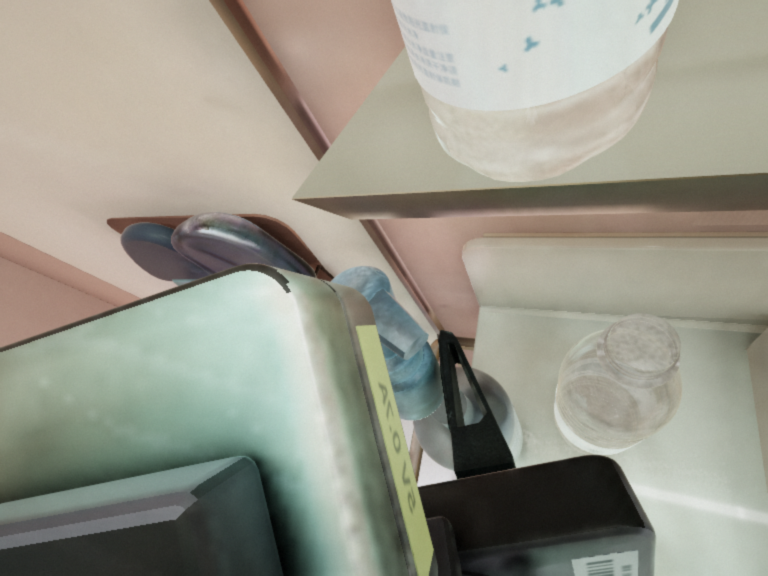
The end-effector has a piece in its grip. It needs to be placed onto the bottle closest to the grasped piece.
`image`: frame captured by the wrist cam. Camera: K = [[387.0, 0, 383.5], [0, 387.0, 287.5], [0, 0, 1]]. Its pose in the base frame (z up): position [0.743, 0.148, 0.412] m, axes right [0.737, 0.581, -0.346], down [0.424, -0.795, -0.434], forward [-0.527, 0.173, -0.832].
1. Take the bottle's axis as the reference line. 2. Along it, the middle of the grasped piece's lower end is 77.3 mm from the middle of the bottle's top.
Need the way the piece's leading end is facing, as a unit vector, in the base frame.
[0.15, -0.19, -0.97]
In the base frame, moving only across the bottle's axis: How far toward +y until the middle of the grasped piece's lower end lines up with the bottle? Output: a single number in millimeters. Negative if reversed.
+5.2
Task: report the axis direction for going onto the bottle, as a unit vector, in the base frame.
[0.00, 0.00, -1.00]
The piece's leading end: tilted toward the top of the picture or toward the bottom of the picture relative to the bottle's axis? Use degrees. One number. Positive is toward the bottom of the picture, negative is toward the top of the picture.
+14
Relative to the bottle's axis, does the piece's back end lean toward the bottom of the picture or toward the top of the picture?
Up
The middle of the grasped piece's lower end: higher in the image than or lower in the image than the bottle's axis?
Lower
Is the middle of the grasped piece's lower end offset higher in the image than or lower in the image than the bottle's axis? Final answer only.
Lower
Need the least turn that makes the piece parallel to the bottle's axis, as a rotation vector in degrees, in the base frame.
[11, 9, 0]
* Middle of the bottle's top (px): (447, 404)
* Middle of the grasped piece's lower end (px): (414, 388)
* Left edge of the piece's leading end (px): (383, 391)
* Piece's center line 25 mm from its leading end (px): (396, 360)
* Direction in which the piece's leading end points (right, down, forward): [0.34, 0.64, 0.69]
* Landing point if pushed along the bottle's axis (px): (449, 416)
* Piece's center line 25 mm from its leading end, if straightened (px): (396, 375)
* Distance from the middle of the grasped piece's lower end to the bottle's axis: 7.1 mm
